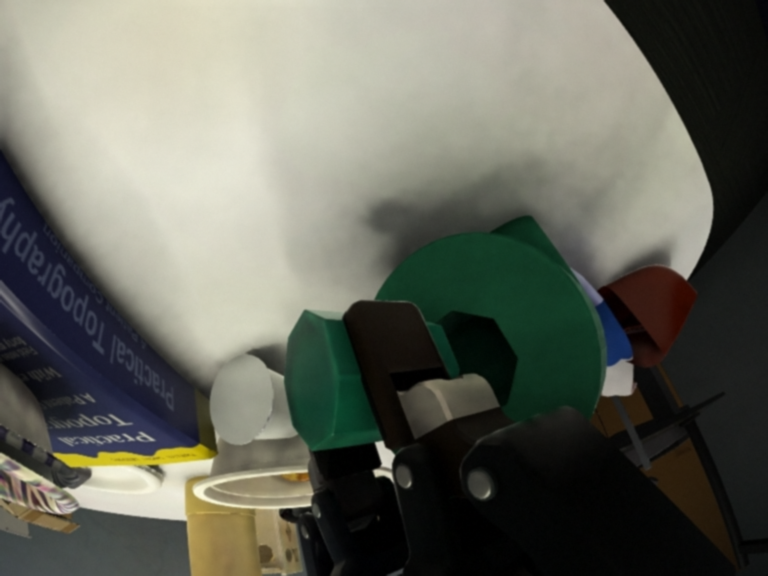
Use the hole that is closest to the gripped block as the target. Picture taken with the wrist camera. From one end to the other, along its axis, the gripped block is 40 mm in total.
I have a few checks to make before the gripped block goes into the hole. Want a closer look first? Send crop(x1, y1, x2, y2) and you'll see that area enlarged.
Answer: crop(320, 240, 640, 560)
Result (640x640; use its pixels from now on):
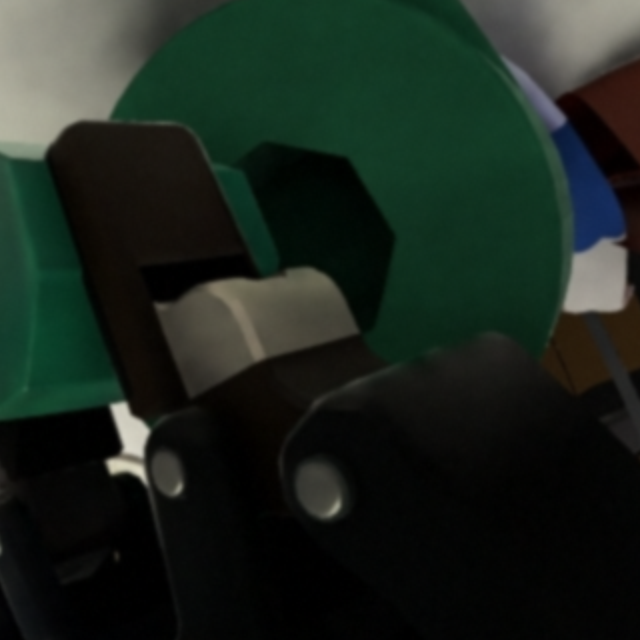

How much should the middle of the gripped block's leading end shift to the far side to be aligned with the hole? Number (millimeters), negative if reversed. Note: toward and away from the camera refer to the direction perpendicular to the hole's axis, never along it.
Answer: -10.1

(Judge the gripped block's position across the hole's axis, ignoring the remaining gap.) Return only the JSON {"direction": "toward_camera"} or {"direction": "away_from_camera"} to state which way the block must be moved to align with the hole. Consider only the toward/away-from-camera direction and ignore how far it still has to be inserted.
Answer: {"direction": "toward_camera"}

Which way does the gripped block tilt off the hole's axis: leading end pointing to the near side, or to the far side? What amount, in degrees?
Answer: 17° to the near side

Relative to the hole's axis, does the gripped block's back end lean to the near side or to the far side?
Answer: far side
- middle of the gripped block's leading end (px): [194, 269]
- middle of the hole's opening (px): [283, 254]
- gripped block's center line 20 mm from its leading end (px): [91, 274]
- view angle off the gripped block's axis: 51°
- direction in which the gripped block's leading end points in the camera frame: [0.83, 0.10, 0.55]
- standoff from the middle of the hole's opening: 13.1 mm
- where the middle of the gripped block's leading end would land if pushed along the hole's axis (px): [233, 262]
